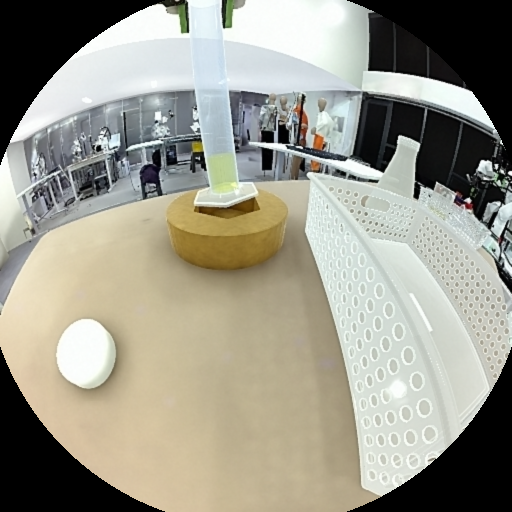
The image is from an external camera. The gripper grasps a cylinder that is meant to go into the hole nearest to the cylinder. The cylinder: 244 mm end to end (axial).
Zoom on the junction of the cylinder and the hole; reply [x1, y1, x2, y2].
[110, 10, 360, 260]
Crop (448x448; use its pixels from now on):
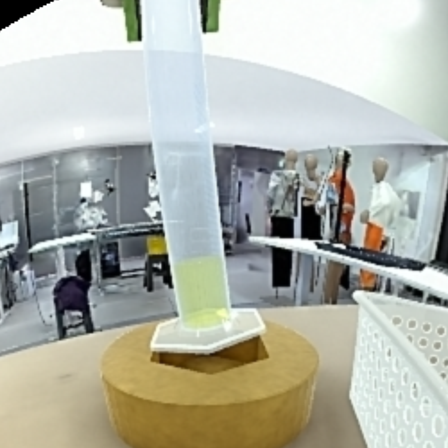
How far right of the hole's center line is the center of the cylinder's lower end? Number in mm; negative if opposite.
-1
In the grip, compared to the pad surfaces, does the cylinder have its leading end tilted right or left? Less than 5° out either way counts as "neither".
neither
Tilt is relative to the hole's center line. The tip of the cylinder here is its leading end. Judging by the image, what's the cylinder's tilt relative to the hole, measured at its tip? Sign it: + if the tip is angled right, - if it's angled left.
8°
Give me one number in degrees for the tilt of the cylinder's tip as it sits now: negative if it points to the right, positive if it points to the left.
-8°
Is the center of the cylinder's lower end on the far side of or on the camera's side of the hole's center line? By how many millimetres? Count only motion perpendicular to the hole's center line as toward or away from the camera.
Hard to tell from this view: probably between 2 mm to the camera's side and 11 mm to the far side. I'd look again from closer, or from another side.
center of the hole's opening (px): [209, 345]
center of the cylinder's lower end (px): [207, 330]
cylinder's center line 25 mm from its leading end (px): [201, 292]
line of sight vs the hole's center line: 67°
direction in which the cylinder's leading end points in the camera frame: [0.08, 0.78, 0.62]
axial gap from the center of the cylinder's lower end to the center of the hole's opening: 8 mm
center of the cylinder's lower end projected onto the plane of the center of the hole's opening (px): [207, 342]
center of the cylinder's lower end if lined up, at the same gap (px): [209, 333]
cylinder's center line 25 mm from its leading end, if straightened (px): [207, 291]
